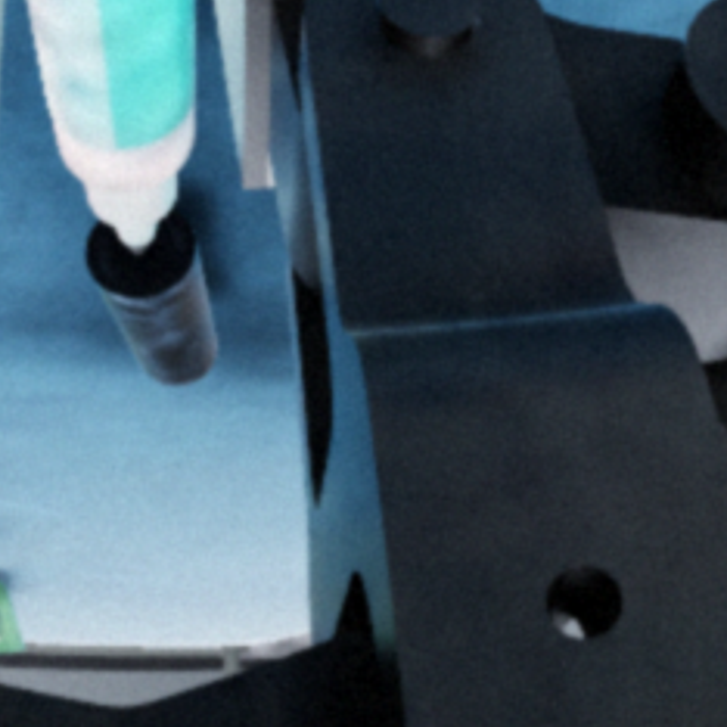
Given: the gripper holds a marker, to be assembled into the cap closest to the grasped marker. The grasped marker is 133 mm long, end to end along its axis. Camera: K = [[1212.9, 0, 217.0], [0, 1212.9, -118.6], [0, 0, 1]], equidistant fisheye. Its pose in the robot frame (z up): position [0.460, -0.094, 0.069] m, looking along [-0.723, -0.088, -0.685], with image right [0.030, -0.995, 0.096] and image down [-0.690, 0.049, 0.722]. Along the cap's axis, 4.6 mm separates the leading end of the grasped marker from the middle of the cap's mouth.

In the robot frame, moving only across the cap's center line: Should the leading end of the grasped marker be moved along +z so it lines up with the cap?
No
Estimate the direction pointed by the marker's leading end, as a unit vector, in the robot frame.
[-1.00, -0.03, -0.02]
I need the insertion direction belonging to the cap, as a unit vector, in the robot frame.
[-0.99, -0.13, 0.00]
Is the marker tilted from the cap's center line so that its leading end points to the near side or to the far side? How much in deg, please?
2 deg to the far side
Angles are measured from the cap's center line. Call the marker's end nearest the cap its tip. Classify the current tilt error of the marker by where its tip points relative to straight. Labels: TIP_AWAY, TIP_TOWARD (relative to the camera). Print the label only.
TIP_AWAY
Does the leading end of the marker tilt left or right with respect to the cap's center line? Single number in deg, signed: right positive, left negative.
-6
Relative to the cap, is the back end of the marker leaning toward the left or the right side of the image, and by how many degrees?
Toward the right side, 6 degrees
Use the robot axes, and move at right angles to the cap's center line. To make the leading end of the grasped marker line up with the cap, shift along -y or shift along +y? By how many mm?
0.4 mm +y
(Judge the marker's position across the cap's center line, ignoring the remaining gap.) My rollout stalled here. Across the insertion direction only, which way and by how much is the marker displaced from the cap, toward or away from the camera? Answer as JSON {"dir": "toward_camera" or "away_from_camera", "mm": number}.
{"dir": "toward_camera", "mm": 2.3}
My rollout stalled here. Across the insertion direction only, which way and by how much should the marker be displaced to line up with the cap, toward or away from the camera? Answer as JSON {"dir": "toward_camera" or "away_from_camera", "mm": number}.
{"dir": "away_from_camera", "mm": 2.3}
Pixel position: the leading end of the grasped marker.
[138, 248]
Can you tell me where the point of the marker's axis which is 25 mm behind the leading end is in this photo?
[128, 162]
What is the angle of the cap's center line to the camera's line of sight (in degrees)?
27
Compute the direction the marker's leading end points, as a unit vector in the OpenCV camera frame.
[-0.01, 0.68, 0.74]
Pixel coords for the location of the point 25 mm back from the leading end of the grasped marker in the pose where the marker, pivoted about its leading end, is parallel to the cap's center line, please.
[107, 161]
